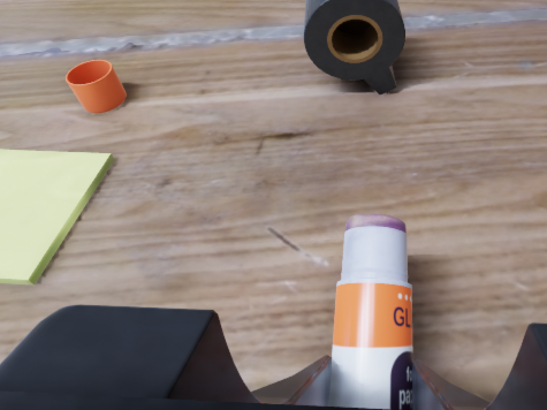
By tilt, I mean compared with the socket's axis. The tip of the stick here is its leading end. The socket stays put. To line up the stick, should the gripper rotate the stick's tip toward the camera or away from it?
Rotate the tip 17° away from the camera.
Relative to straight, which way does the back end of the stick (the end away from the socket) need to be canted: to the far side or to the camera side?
Camera side
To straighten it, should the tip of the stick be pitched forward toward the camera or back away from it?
The tip should be pitched back away from the camera.
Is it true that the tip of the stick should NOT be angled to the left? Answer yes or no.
no
